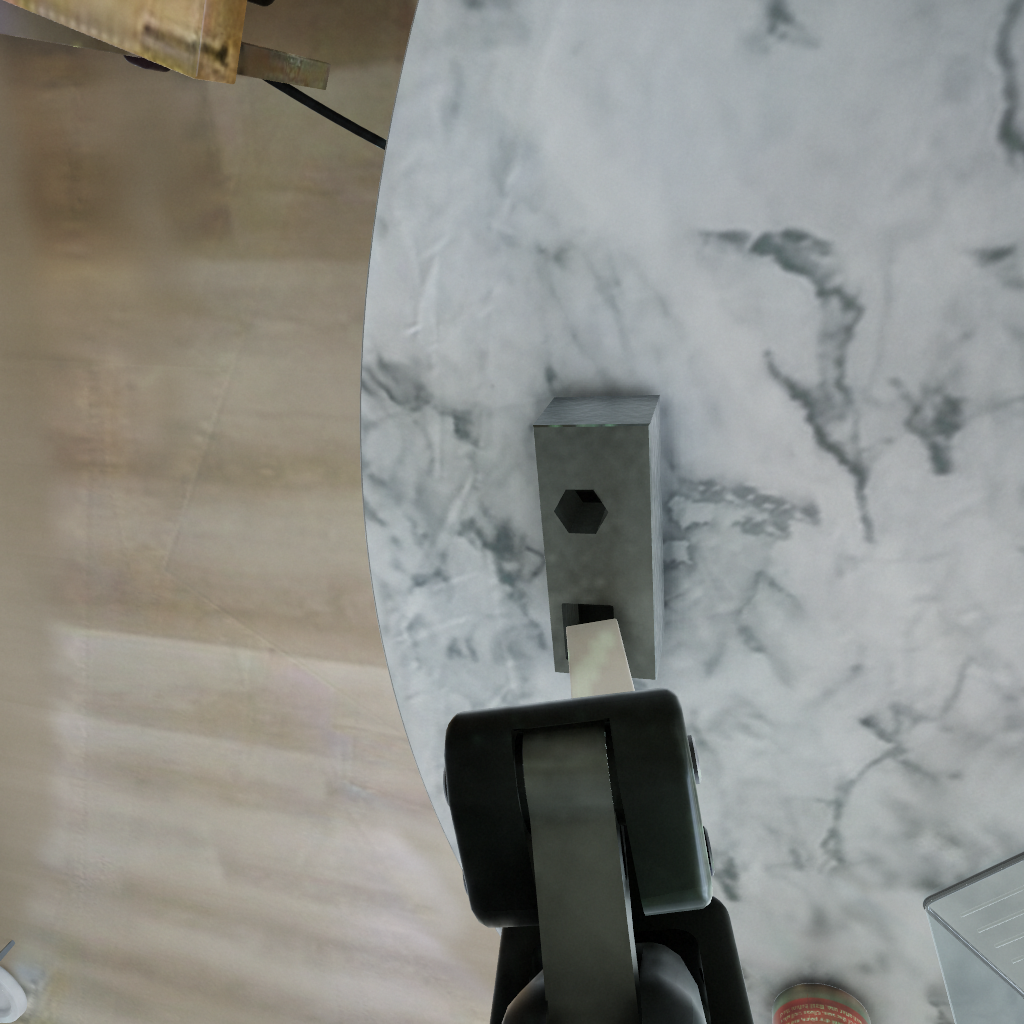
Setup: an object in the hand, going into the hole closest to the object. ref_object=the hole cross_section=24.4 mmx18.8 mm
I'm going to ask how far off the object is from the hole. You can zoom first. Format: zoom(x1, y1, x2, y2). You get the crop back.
zoom(500, 560, 690, 750)
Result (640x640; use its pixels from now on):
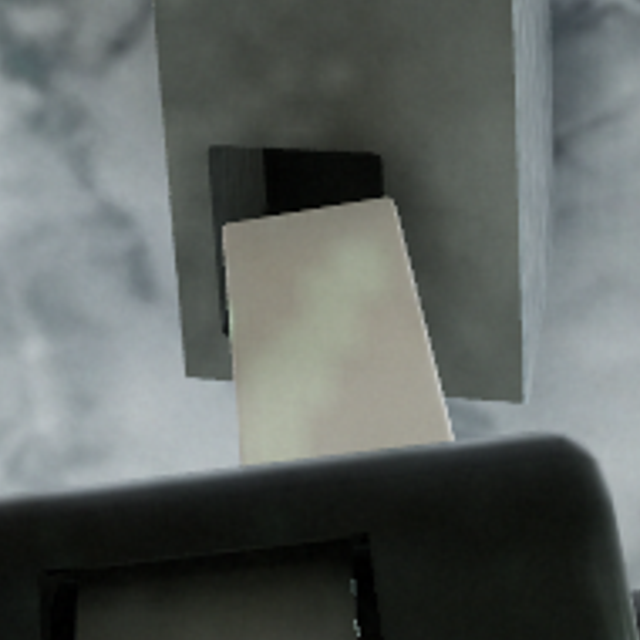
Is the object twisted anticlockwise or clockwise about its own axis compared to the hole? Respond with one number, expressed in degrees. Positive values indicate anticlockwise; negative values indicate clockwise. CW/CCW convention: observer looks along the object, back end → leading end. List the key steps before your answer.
Across its leading end, its midline runs from [240, 326] to [410, 299]
Matched to the hole, that would run from [239, 317] to [411, 309]
So it's rolled about 7° anticlockwise
Answer: 7
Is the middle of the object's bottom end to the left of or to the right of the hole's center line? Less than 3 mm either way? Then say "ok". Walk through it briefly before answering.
Leading end at [325, 313], hole at [299, 247]
Gap along the axis ≈ 10.2 mm
Pushed straight in, it lands at [340, 259]
Its miss has a component of 42.9 px to the right
Scale that way ≈ 9.37 px/mm
Offset = 42.9 / 9.37 = 4.6 mm
Answer: right
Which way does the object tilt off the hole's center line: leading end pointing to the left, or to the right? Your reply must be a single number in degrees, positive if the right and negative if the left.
-9
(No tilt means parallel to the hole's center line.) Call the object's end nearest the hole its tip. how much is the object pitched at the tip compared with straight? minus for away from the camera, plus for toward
-15°
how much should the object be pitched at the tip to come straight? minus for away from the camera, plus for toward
+15°
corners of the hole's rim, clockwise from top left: [206, 144], [381, 153], [391, 347], [222, 335]
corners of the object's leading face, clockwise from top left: [221, 221], [392, 193], [428, 403], [259, 430]
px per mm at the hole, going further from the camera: 7.7
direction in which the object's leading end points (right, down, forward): [0.04, -0.21, 0.98]
